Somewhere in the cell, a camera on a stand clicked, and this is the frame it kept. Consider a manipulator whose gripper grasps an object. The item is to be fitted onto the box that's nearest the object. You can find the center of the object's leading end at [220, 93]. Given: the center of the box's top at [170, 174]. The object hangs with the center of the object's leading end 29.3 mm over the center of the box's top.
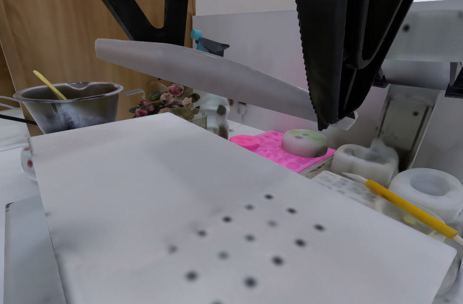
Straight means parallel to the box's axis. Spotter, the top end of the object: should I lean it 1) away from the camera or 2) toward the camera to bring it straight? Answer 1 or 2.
2
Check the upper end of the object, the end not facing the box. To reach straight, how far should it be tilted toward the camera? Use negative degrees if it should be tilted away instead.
9°
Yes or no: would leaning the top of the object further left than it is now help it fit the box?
yes
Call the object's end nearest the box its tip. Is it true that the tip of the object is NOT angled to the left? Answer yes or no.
no
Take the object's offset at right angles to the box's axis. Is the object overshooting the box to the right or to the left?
right
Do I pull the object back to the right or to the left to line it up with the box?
left
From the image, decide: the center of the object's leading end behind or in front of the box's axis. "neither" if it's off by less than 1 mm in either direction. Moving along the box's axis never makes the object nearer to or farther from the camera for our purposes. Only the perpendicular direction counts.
behind
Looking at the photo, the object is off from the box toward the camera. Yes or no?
No
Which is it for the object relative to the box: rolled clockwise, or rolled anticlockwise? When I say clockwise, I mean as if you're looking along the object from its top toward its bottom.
clockwise
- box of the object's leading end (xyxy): [87, 55, 361, 134]
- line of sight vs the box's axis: 60°
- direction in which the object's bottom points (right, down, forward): [-0.27, 0.93, 0.24]
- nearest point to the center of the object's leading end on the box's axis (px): [164, 98]
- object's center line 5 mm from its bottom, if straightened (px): [220, 79]
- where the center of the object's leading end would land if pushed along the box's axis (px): [218, 163]
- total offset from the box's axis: 20.9 mm
